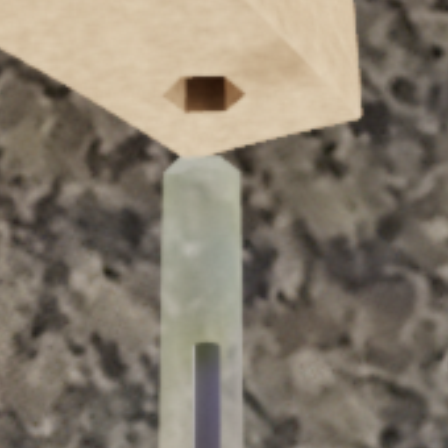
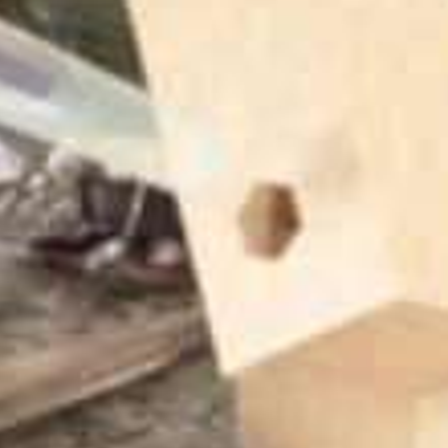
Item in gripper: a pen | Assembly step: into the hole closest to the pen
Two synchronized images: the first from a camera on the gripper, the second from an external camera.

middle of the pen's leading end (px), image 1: (201, 171)
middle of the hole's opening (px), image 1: (203, 94)
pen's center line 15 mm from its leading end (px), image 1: (201, 295)
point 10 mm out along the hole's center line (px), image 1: (203, 167)
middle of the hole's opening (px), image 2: (267, 221)
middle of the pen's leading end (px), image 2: (196, 161)
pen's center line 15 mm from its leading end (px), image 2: (86, 112)
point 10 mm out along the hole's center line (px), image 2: (206, 204)
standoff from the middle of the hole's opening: 12.4 mm
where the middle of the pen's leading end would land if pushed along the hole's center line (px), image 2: (273, 185)
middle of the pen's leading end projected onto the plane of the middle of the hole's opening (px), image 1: (201, 77)
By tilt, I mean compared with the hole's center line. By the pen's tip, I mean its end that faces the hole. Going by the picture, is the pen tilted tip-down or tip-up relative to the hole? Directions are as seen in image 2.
tip-down
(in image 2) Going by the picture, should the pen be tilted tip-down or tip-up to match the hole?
tip-up
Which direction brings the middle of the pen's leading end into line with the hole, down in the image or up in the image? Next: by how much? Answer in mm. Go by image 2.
3.8 mm down
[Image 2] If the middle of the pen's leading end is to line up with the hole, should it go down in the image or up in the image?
down
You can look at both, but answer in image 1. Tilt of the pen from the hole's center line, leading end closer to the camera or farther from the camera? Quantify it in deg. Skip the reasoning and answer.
5° farther
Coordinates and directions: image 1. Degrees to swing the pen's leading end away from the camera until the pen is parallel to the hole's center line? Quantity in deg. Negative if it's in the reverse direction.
-5
